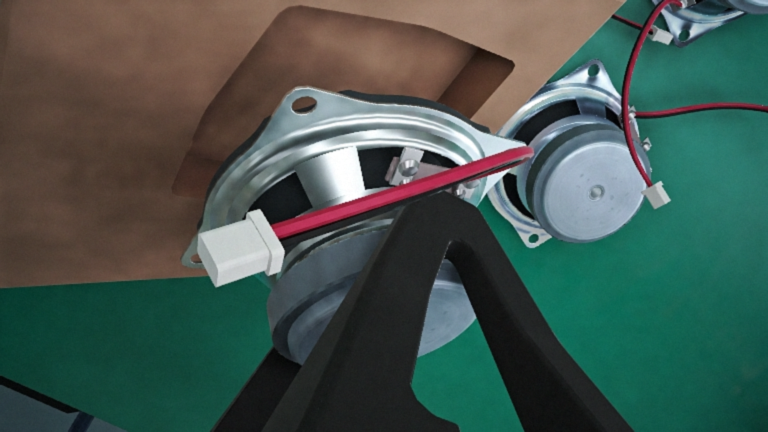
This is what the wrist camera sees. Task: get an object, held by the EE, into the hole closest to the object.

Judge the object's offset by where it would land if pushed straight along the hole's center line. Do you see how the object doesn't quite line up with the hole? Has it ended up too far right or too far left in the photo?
It's ended up too far left.
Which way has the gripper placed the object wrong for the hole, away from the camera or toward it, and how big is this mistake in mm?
Away from the camera, 0.9 mm.
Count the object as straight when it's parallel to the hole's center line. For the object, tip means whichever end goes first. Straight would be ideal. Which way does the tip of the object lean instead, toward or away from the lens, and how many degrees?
Away from the lens, 6°
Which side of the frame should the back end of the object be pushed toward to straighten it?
Right
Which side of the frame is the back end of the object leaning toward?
Left
